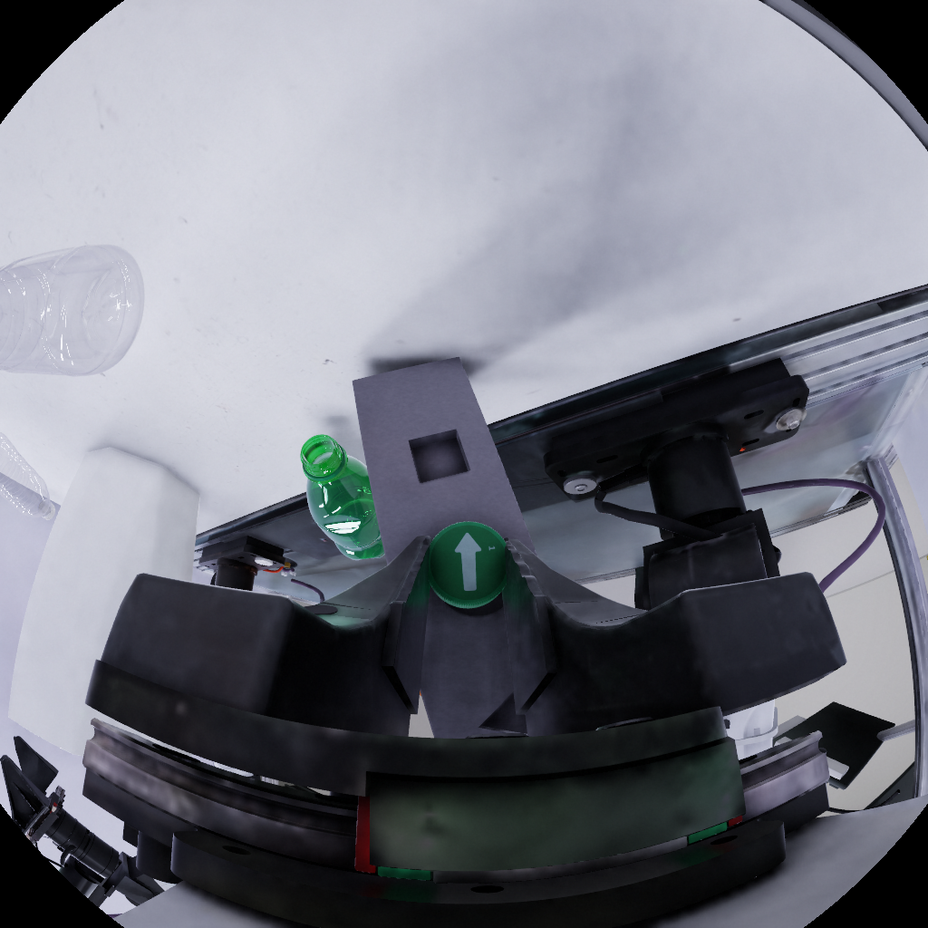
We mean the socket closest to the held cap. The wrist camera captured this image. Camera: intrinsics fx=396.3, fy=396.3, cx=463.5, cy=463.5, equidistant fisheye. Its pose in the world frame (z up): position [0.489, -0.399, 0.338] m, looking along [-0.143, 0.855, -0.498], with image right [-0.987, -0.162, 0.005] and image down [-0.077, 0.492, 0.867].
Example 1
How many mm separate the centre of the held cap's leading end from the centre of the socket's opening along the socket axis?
Unclear from nearly end-on: about 11 to 28 mm. A look from the side would help.
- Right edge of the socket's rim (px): (517, 574)
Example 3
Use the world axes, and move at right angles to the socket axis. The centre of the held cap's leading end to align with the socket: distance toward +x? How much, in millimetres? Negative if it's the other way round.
-3.8
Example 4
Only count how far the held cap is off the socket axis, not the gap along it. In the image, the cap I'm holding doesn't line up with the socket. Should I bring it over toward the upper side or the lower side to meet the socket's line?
upper
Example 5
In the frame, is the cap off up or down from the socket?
down
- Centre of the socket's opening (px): (476, 575)
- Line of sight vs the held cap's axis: 9 deg
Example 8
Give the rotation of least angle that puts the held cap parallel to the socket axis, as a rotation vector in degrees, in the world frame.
[5, 1, 0]
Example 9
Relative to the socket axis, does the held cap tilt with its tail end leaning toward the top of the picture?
No
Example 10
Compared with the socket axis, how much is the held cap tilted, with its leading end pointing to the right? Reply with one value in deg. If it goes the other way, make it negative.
0
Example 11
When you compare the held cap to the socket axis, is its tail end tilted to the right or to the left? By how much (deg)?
0 deg
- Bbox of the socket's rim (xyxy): [434, 536, 517, 616]
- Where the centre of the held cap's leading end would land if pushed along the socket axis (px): (466, 578)
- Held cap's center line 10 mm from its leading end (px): (468, 563)
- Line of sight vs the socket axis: 14 deg
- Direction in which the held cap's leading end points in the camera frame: [-0.02, 0.41, 0.91]
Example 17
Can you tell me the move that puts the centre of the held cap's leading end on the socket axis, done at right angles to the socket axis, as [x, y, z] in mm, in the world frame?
[-3.8, -0.6, -1.2]
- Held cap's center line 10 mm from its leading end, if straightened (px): (468, 560)
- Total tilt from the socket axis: 6 deg
